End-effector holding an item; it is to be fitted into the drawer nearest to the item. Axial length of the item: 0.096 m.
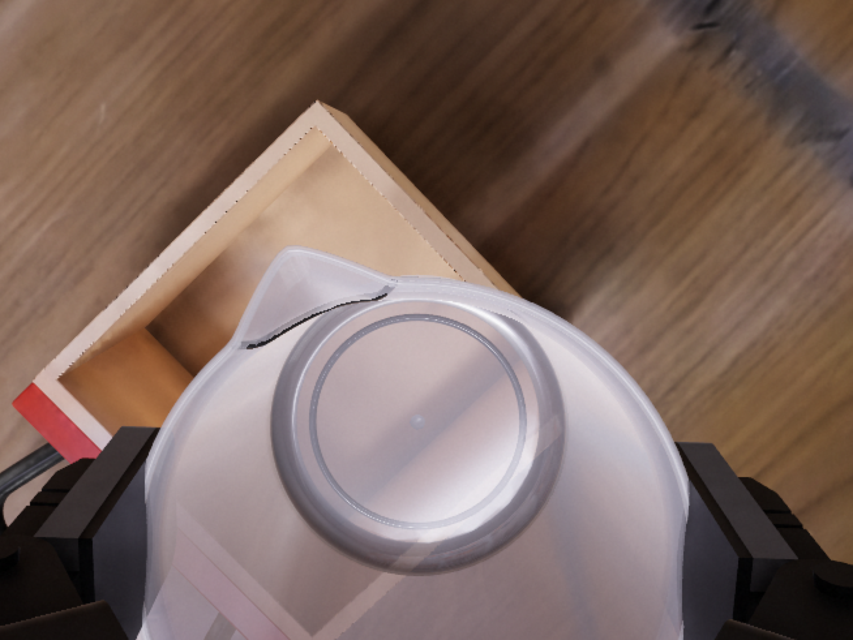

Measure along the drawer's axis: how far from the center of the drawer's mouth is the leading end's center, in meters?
Can't tell exactly from nearly end-on: about 0.0400 to 0.0690 m. A look from the side would help.
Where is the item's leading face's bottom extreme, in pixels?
(417, 551)
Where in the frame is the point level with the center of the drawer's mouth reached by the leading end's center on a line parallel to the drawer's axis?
(420, 375)
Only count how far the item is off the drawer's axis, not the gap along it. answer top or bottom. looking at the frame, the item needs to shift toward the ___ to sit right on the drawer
bottom
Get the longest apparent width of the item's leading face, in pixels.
264
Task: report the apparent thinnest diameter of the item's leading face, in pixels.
260
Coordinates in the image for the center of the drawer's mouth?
(313, 388)
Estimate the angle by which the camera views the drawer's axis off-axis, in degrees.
15
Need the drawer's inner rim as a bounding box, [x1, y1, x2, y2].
[54, 123, 576, 638]
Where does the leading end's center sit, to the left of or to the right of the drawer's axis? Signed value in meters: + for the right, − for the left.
0.0295
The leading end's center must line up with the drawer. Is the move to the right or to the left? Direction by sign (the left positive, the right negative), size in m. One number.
0.0295
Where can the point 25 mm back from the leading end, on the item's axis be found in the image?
(416, 445)
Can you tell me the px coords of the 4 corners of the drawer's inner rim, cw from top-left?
(54, 379), (314, 123), (576, 396), (312, 638)
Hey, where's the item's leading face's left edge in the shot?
(286, 420)
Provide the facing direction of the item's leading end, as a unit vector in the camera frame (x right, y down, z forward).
[0.03, -0.04, 1.00]
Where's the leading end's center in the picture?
(417, 421)
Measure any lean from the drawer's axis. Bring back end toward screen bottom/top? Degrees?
Toward screen bottom, 4°
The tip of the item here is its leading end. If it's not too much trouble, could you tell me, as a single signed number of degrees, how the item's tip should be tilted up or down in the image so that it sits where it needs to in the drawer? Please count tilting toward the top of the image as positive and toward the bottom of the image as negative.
+4°
